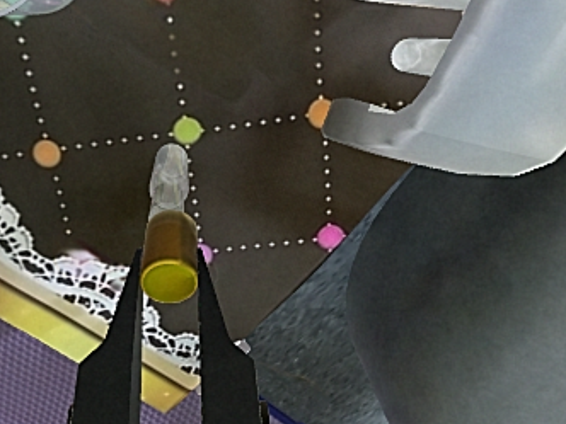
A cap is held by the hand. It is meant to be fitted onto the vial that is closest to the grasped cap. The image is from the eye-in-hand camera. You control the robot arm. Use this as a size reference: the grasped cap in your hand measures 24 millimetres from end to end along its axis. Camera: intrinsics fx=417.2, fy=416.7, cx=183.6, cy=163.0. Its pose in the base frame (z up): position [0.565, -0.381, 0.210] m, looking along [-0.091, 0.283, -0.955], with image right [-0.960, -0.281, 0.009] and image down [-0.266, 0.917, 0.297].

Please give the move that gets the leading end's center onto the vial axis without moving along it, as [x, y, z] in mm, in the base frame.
[1.9, 0.9, 0.0]
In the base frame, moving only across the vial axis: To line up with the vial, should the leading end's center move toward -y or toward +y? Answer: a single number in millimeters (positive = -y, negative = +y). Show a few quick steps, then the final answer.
Move to the right ≈ -2.0 mm, along [-0.98, -0.22, 0.00]
Move away from the viewer ≈ 0.5 mm, along [-0.22, 0.98, 0.00]
y: -2.0 × -0.22 + 0.5 × 0.98 = 0.9 mm
So: -0.9
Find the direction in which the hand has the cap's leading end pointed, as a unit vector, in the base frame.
[0.05, -0.20, -0.98]
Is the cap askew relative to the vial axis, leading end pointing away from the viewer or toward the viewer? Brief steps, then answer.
If it were straight, the cap would be seen about 27° from end-on
It's seen about 38° from end-on
Its tail end leans 38 - 27 = 11° away from the viewer, so its leading end points toward the viewer
So: toward
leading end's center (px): (171, 230)
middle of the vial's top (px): (166, 218)
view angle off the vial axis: 25 deg
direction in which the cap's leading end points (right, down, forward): [0.00, -0.49, 0.87]
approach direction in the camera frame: [-0.01, -0.30, 0.95]
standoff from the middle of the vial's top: 10.3 mm
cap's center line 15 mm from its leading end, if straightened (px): (170, 253)
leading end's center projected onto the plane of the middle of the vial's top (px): (172, 217)
